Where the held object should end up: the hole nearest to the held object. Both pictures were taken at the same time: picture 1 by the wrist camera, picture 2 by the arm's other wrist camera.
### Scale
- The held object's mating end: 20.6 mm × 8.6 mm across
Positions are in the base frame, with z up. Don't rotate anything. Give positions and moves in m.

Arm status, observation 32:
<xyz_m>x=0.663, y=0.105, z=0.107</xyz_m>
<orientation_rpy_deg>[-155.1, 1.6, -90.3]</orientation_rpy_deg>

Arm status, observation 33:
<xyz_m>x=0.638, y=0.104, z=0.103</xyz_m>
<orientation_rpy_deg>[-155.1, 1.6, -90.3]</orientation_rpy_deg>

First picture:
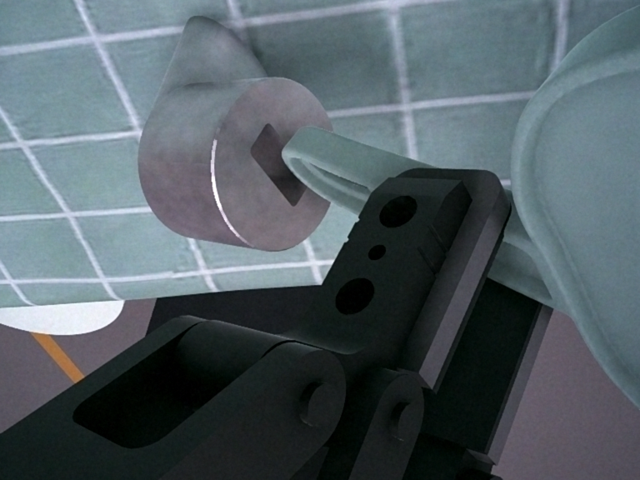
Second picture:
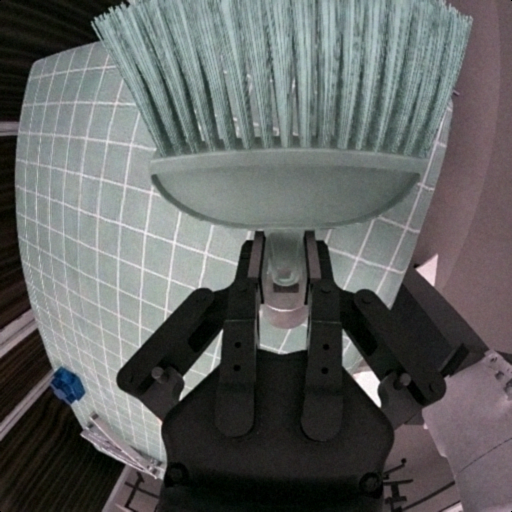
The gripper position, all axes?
x=0.638, y=0.104, z=0.103
